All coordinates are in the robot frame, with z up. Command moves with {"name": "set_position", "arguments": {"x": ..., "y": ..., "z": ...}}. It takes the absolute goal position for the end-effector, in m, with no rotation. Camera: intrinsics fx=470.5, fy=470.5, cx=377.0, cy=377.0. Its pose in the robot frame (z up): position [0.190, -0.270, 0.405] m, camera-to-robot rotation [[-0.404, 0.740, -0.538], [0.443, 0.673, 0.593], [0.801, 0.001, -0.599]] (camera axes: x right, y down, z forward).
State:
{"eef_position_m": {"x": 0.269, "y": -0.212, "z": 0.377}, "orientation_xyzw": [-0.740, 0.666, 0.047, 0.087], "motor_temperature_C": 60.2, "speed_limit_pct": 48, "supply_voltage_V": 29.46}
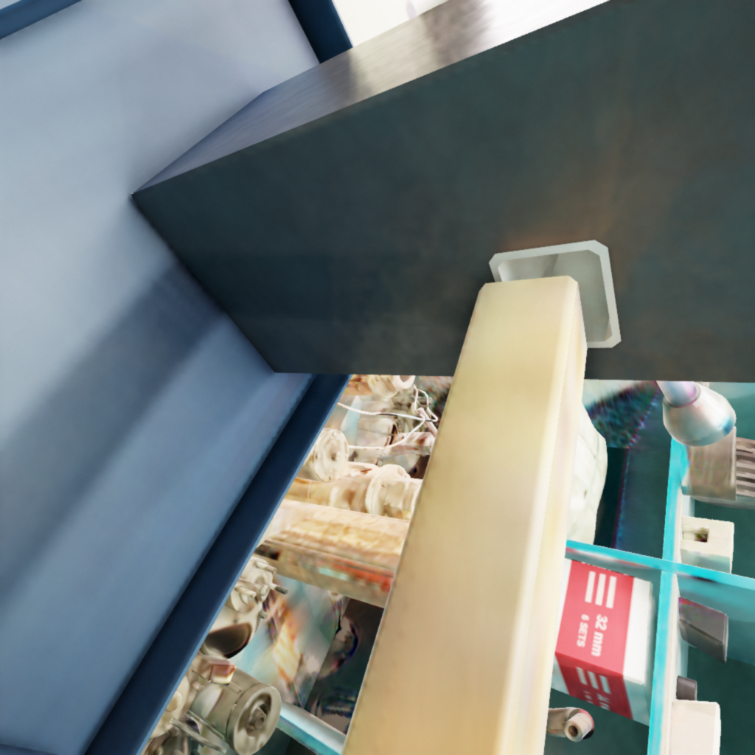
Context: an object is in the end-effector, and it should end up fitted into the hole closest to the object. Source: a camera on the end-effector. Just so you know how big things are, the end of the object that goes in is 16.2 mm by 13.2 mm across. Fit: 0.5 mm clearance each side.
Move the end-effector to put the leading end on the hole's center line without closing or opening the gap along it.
{"name": "set_position", "arguments": {"x": 0.269, "y": -0.211, "z": 0.379}}
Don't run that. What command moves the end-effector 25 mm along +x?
{"name": "set_position", "arguments": {"x": 0.294, "y": -0.212, "z": 0.377}}
